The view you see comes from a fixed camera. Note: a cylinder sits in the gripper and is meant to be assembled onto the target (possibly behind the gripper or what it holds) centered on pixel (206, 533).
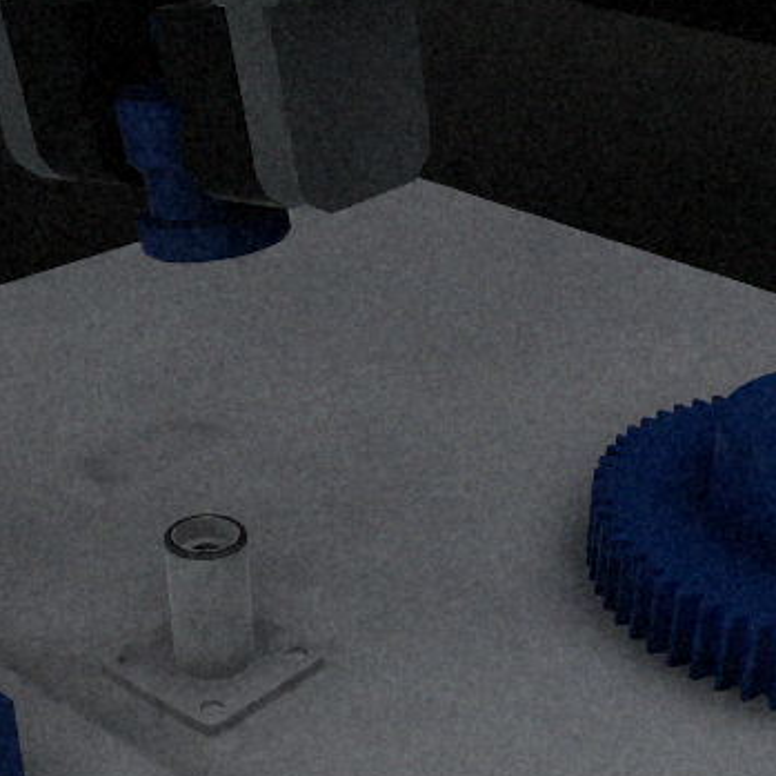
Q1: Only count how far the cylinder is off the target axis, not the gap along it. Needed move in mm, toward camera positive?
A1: 10.4 mm
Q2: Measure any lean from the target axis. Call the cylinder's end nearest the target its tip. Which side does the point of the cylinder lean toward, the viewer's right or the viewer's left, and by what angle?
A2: The viewer's right, 9°
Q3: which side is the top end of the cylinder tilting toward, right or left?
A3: left
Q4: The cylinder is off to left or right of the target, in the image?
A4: Right
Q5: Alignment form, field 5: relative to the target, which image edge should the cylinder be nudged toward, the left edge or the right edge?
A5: Left edge
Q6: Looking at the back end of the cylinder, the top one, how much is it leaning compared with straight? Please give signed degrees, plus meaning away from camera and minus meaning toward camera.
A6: +6°
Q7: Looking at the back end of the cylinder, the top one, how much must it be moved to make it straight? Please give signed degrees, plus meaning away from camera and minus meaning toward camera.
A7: -6°
